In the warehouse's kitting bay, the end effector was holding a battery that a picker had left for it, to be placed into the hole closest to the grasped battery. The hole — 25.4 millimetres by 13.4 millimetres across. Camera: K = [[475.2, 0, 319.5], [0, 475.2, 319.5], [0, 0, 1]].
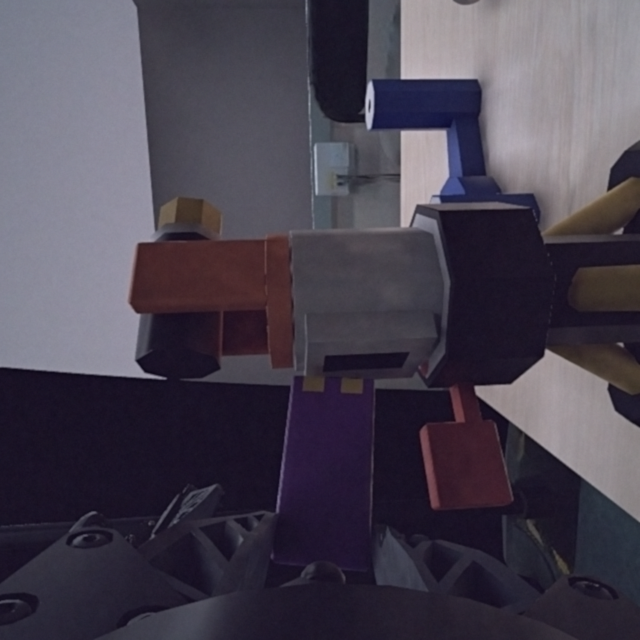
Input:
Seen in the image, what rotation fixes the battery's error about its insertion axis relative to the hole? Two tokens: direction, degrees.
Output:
clockwise 8
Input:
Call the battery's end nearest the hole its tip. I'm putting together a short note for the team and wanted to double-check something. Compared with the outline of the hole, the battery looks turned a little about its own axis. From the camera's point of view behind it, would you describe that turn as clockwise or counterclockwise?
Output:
Counterclockwise
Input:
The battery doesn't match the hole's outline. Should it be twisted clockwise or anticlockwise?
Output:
clockwise
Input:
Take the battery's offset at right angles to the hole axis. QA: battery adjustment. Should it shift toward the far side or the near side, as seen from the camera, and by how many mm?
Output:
Near side, 1.2 mm
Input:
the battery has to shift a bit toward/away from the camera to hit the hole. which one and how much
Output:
toward, 1.2 mm
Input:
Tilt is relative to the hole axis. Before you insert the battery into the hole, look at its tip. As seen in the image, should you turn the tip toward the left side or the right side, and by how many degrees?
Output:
The left side, 8 degrees
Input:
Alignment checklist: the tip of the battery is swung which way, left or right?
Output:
right
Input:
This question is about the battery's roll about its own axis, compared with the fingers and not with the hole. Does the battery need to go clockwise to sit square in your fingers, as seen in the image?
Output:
Yes
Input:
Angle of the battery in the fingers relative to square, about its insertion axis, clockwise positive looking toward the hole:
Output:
-8°
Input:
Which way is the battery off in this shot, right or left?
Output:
It's off to the left.
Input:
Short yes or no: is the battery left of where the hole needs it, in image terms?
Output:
Yes
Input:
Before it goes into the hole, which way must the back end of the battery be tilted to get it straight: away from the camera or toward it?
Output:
The back end must be tilted 2° away from the camera.
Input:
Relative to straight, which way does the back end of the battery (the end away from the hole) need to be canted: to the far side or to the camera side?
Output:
Far side
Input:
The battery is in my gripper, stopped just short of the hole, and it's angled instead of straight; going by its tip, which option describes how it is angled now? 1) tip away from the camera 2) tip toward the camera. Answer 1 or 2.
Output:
1
